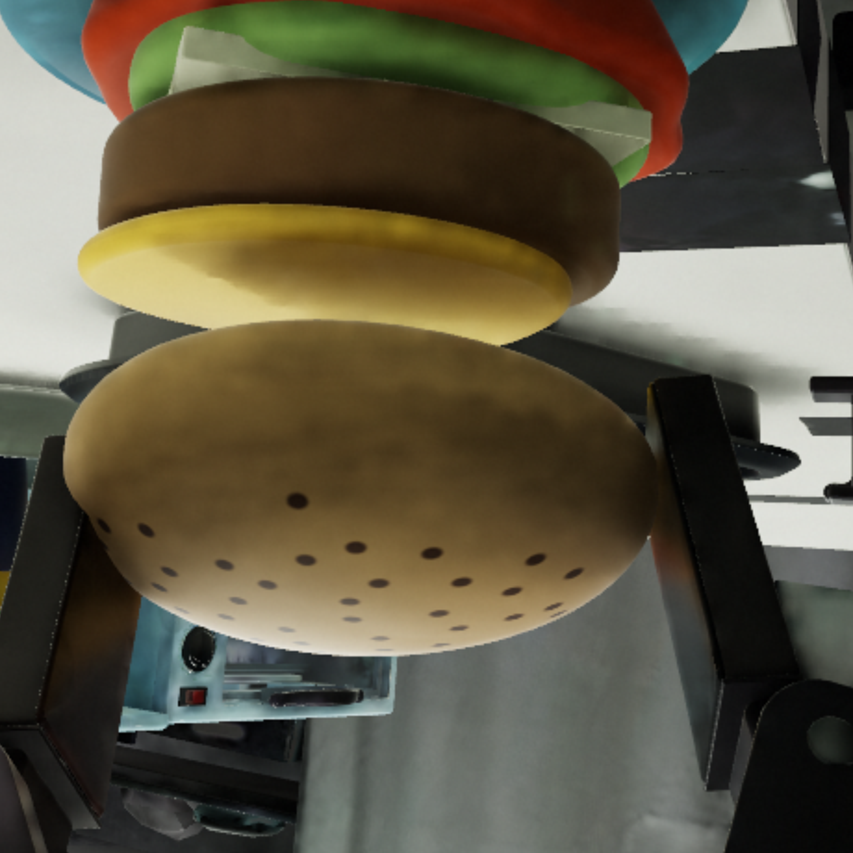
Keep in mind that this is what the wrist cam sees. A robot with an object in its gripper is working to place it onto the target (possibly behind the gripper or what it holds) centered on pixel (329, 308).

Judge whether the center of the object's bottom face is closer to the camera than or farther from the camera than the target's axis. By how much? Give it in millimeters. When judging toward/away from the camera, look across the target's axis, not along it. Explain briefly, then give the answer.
Leading end at (365, 447), target at (329, 308)
Gap along the axis ≈ 19.0 mm
Pushed straight on, it lands at (378, 295)
Its miss has a component of 17.4 px closer to the camera
Scale that way ≈ 1.82 px/mm
Offset = 17.4 / 1.82 = 9.6 mm
Answer: 9.6 mm closer

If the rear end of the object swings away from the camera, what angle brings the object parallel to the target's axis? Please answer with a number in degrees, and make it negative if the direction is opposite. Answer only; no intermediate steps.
+19

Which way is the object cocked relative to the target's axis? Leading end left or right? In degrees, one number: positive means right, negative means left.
0

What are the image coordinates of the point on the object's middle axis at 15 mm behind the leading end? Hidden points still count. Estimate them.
(356, 566)

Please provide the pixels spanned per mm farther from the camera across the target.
1.7

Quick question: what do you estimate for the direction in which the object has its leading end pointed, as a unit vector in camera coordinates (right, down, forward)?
[0.06, -0.85, 0.52]

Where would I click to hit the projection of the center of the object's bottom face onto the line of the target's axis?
(315, 451)
